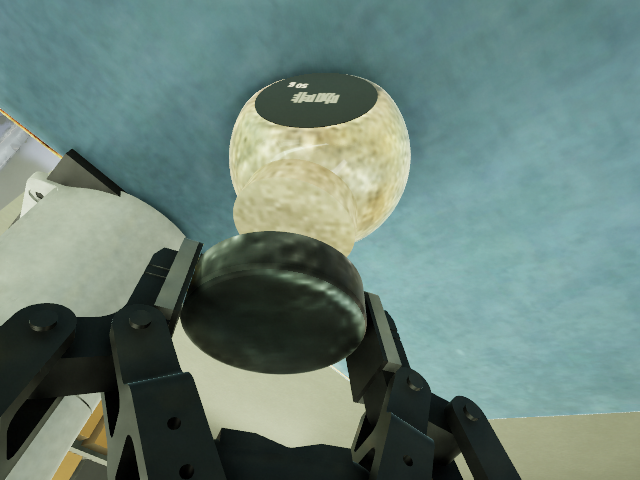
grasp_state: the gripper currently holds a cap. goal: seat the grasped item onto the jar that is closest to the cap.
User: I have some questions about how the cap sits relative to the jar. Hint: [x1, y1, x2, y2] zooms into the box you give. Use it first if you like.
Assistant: [120, 100, 450, 430]
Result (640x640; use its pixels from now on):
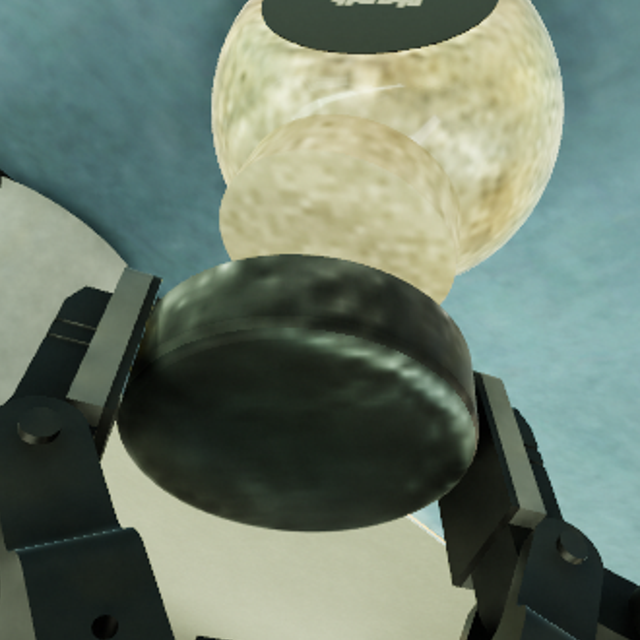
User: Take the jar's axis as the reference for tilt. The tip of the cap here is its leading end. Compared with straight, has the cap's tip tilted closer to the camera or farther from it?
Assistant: Farther from the camera.
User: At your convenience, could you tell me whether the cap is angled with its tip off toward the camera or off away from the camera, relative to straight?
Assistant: Away
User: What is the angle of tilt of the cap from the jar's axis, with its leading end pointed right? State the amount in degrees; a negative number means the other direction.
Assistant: -10.8
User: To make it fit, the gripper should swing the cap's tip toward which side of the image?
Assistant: Right
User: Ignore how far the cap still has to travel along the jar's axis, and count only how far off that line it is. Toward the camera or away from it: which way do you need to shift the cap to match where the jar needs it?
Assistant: Toward
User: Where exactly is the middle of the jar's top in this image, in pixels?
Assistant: (335, 251)
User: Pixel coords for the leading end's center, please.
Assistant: (306, 376)
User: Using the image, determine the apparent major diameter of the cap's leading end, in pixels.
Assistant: 334
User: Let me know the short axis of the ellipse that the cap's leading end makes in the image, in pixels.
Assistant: 212
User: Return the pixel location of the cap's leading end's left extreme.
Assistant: (138, 341)
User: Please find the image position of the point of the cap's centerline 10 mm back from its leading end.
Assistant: (302, 418)
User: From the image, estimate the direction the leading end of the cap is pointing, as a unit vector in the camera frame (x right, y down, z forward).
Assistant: [0.00, -0.68, 0.73]
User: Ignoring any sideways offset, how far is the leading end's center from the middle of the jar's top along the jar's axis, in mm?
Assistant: 31 mm
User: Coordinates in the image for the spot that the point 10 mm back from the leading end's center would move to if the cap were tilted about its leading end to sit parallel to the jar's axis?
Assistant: (291, 419)
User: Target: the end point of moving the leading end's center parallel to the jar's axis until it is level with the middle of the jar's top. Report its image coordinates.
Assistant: (347, 267)
